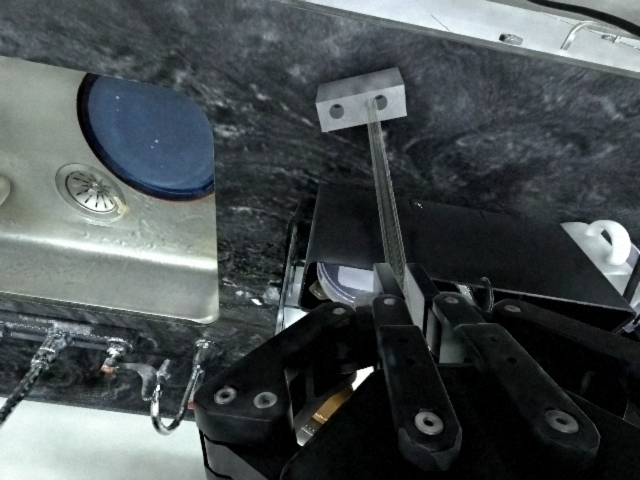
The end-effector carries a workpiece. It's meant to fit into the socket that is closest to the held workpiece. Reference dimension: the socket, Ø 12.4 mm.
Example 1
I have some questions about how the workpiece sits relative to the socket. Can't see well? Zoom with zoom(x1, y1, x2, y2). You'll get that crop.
zoom(320, 40, 420, 140)
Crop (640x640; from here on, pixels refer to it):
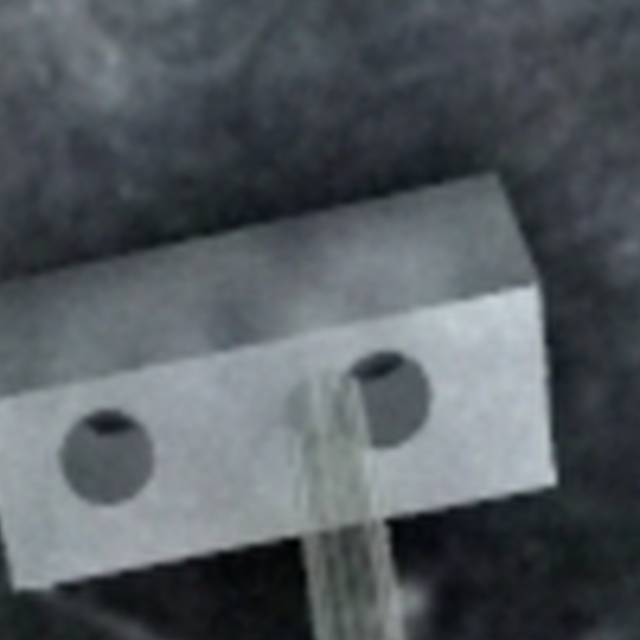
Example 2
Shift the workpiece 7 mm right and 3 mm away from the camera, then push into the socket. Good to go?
Not yet. Swing the workpiece's rear end 7.3° toward the camera, pivoting on its leading end. Then make that move, and slide it straight in.
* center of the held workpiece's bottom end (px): (323, 403)
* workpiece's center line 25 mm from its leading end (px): (339, 504)
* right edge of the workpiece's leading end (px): (361, 393)
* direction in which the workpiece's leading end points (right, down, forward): [0.02, -0.74, 0.67]
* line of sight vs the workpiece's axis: 26.9°
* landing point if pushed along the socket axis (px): (321, 394)
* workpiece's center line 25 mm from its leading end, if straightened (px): (334, 479)
